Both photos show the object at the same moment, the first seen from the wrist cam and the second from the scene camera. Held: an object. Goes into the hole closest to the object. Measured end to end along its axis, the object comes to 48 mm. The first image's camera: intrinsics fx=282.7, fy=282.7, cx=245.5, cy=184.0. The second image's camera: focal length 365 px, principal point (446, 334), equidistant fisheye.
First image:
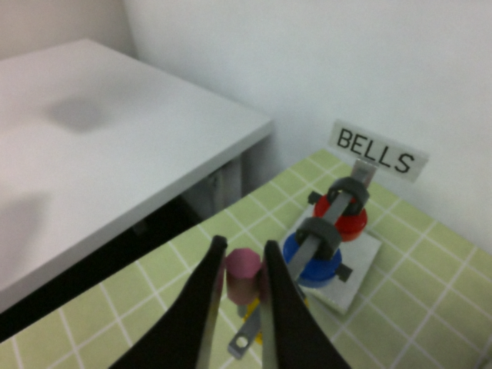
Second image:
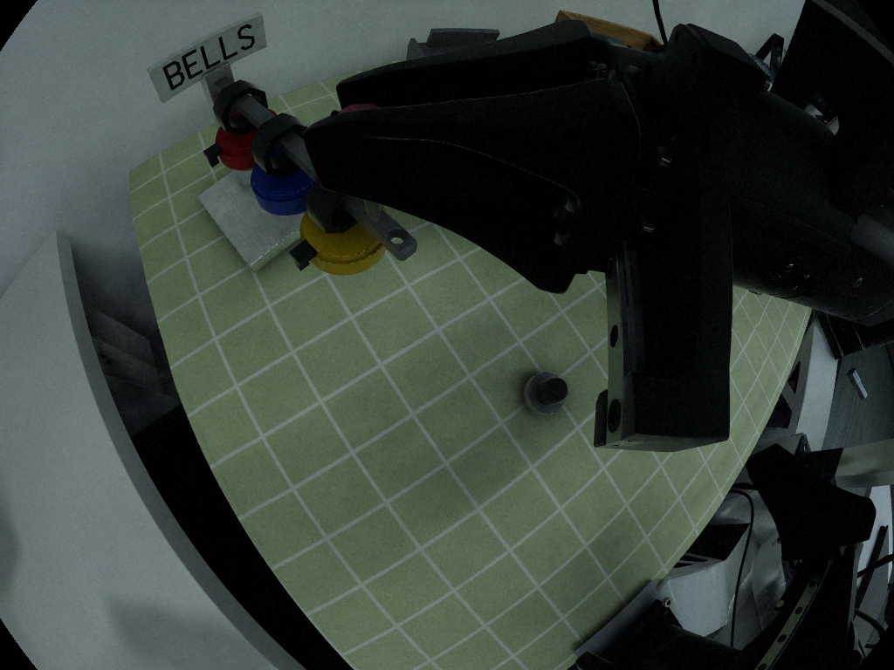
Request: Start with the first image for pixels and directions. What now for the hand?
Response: Tilt the object's back end 7° closer to the camera, pivoting on its bottom. Shift the object 8.9 mm closer to the camera. Then guide it straight in.
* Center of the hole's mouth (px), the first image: (242, 340)
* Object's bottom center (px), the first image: (241, 316)
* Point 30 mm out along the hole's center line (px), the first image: (242, 321)
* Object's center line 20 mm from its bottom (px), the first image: (242, 296)
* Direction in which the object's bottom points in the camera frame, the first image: [-0.02, 0.77, 0.63]
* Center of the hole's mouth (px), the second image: (397, 236)
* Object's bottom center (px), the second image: (375, 219)
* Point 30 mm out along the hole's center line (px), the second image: (403, 187)
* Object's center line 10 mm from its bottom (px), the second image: (372, 203)
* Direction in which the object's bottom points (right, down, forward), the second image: [-0.05, 0.32, 0.95]
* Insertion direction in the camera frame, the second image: [-0.18, 0.30, 0.94]
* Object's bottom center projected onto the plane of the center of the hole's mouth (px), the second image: (375, 233)
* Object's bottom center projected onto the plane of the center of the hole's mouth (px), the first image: (241, 322)
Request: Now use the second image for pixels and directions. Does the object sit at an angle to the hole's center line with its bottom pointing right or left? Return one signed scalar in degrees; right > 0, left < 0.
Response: 7
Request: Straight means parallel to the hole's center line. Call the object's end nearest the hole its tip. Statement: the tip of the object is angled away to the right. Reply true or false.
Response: true
